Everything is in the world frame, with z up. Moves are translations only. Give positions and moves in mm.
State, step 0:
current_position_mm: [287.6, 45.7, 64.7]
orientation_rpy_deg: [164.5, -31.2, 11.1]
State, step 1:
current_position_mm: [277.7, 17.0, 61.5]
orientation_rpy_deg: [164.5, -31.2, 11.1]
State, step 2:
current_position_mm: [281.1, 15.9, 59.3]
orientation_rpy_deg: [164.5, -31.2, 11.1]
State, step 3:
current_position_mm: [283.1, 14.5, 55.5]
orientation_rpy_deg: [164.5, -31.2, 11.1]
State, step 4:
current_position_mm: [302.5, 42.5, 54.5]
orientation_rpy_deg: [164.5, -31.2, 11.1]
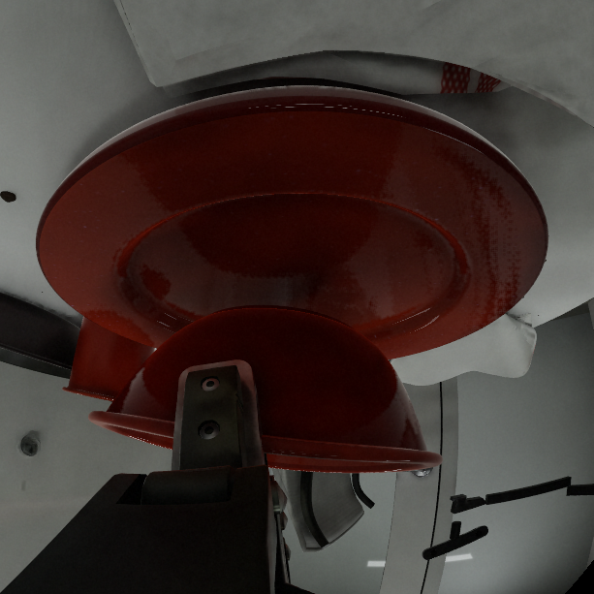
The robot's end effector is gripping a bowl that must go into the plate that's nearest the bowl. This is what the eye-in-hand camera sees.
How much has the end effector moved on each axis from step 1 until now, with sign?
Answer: [24.8, 25.5, -7.0]
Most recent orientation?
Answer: [164.5, -31.2, 11.1]
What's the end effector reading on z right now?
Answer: 54.5 mm
